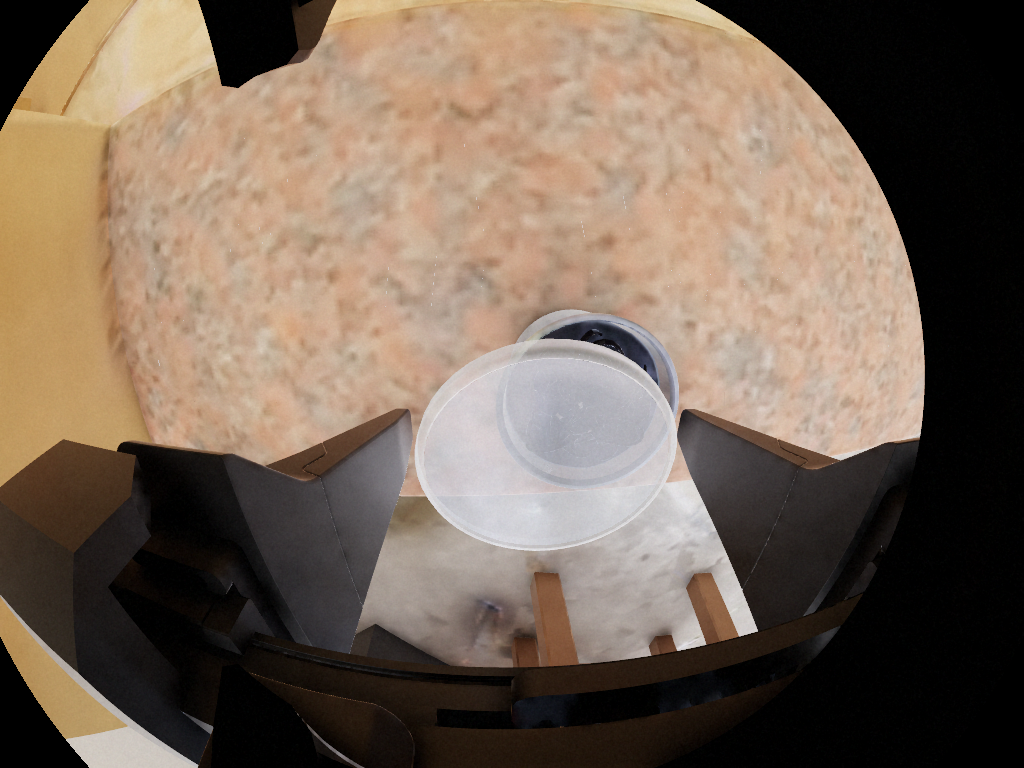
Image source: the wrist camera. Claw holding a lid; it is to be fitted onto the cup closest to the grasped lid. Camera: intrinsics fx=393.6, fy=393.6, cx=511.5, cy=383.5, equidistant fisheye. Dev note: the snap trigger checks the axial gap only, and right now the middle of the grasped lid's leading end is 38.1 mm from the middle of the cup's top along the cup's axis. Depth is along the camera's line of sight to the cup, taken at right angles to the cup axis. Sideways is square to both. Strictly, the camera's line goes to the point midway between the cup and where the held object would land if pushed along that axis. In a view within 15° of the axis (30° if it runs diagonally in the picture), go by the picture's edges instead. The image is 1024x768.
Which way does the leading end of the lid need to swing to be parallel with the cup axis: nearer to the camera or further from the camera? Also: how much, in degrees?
further, 9.8 degrees
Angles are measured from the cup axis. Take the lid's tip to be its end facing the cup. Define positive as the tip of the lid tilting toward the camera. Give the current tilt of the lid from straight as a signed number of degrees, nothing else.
9.8
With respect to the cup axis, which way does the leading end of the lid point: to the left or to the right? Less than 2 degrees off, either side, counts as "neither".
right
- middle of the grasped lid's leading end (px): (547, 459)
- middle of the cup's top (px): (592, 409)
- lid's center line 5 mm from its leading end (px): (549, 469)
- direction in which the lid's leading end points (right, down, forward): [-0.02, -0.50, 0.87]
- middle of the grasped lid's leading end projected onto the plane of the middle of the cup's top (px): (537, 411)
